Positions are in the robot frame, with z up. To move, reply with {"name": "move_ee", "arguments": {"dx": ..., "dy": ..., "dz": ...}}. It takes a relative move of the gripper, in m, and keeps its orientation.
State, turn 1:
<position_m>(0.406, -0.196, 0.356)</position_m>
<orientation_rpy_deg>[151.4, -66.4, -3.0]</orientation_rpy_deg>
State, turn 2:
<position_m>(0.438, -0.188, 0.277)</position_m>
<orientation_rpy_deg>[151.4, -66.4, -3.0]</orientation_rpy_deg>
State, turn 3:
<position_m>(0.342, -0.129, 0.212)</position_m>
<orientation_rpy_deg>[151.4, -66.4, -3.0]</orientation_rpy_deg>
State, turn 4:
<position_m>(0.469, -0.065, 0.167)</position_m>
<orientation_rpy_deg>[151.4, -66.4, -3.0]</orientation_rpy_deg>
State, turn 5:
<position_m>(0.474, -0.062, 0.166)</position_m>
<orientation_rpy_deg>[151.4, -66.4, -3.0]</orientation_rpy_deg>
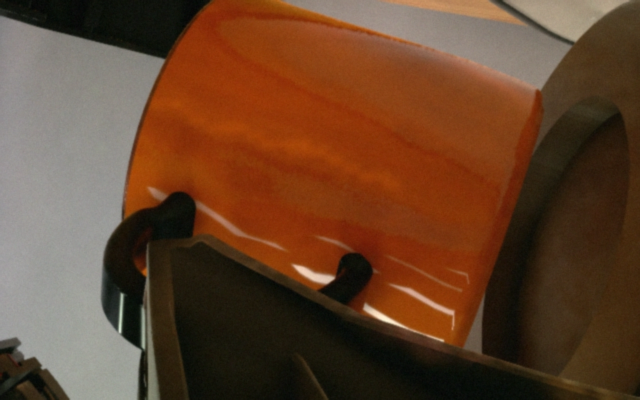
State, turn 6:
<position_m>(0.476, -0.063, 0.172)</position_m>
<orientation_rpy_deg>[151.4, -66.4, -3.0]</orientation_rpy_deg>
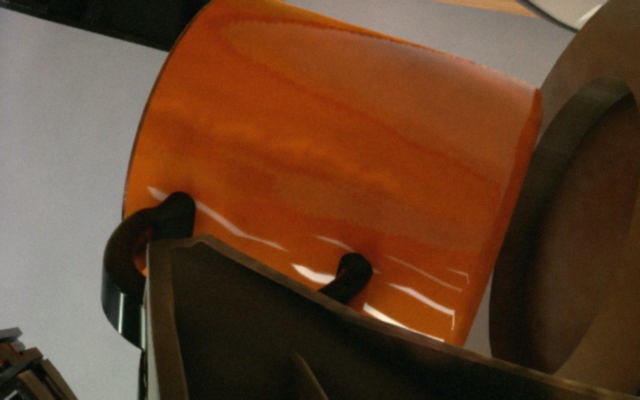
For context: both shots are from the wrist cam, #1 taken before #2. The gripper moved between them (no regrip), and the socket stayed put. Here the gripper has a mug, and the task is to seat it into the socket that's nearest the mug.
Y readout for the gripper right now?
-0.063 m
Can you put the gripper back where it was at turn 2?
{"name": "move_ee", "arguments": {"dx": -0.038, "dy": -0.125, "dz": 0.105}}
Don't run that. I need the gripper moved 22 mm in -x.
{"name": "move_ee", "arguments": {"dx": -0.022, "dy": 0.000, "dz": 0.000}}
